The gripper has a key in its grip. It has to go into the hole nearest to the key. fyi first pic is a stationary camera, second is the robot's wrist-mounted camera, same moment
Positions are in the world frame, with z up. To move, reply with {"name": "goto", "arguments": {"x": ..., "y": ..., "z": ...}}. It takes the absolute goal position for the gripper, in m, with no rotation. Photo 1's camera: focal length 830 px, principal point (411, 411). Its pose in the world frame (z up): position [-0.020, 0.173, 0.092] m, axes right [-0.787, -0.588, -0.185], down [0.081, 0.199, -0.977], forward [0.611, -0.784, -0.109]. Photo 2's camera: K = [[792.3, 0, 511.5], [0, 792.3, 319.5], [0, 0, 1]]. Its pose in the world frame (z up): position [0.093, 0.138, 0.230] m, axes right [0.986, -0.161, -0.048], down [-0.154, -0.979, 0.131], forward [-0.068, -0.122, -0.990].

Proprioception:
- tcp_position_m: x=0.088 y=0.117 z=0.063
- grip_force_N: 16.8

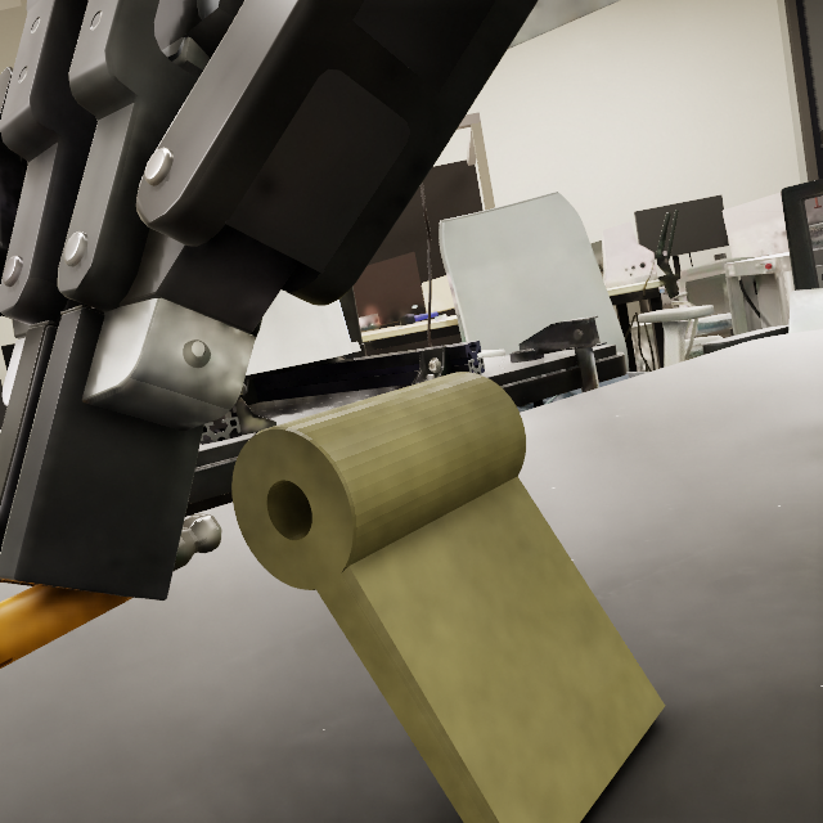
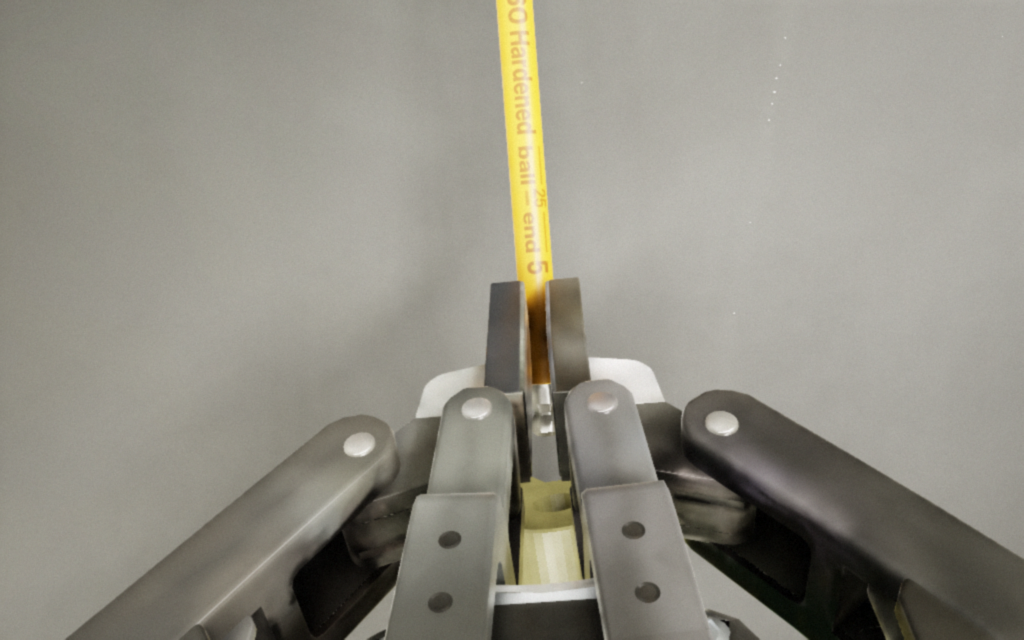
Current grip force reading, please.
16.8 N
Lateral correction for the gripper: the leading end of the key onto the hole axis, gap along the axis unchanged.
{"name": "goto", "arguments": {"x": 0.088, "y": 0.117, "z": 0.061}}
